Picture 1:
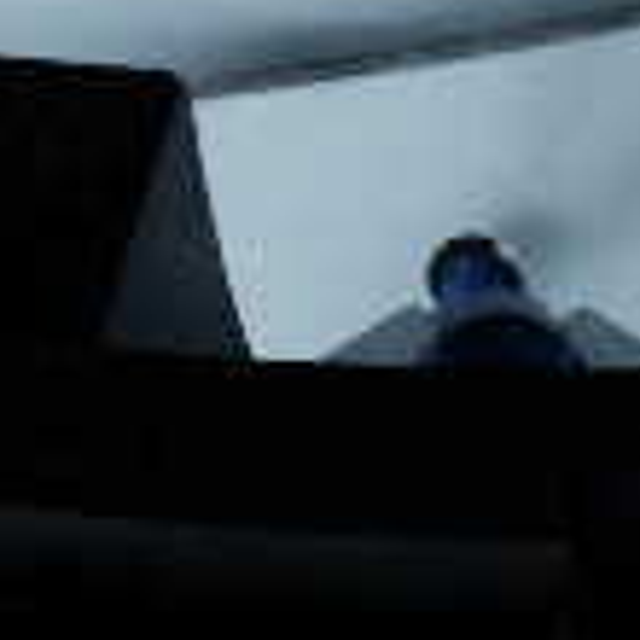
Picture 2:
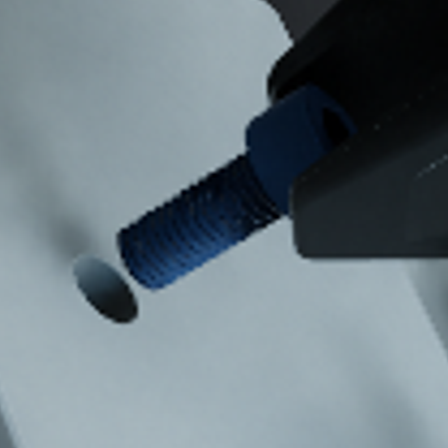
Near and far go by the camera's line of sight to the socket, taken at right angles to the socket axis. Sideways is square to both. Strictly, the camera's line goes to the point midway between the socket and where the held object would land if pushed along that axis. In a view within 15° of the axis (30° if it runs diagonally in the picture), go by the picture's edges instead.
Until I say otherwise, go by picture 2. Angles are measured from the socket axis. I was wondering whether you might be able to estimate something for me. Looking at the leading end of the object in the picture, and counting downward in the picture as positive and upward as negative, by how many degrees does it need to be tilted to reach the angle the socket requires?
+7°

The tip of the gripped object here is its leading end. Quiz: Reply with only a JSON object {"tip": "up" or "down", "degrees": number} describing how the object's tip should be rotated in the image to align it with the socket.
{"tip": "down", "degrees": 7}
